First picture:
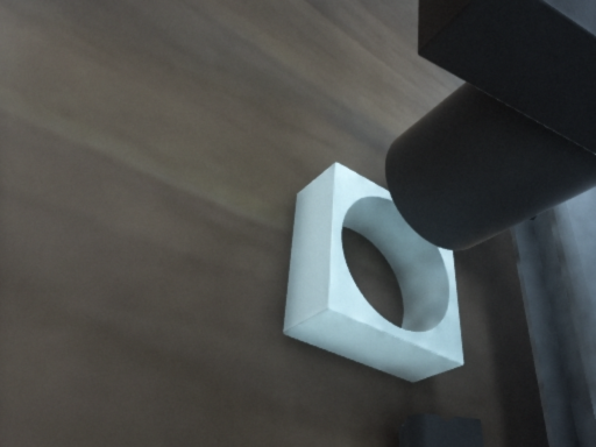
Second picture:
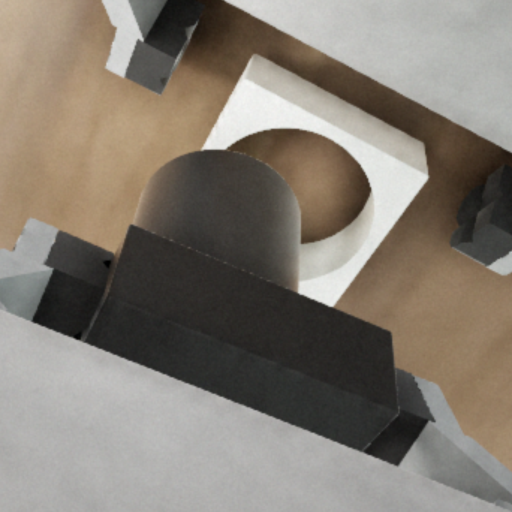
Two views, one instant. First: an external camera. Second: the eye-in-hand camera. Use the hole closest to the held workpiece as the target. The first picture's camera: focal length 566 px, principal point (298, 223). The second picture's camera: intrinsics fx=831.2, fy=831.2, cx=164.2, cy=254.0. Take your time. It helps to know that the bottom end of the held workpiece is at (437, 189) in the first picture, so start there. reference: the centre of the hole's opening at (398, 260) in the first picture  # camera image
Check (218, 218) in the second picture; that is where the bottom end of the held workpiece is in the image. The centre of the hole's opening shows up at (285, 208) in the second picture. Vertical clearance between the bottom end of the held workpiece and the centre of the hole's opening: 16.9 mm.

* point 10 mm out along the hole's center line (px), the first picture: (424, 246)
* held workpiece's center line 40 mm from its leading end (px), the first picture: (561, 110)
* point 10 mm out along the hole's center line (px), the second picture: (281, 228)
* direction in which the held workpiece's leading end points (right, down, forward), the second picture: [0.15, -0.62, 0.77]
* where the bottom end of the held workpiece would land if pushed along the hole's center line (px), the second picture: (229, 185)
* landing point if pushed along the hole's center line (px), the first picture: (393, 217)

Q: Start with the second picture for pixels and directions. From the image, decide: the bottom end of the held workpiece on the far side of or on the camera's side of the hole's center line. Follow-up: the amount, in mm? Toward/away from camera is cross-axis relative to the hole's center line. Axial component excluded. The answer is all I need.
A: camera's side, 2.5 mm

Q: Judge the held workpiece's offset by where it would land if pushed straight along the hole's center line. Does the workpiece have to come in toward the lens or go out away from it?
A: out

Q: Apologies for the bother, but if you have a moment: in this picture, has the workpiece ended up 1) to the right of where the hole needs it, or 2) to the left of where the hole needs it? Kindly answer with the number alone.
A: 2

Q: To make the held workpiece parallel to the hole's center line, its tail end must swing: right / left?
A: left

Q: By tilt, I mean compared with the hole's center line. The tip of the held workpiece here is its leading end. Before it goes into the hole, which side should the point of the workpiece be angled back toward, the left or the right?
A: It should be angled back toward the right.

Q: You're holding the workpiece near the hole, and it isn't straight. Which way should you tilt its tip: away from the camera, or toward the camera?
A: away

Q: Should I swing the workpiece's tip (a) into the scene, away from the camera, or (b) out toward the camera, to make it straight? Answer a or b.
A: a
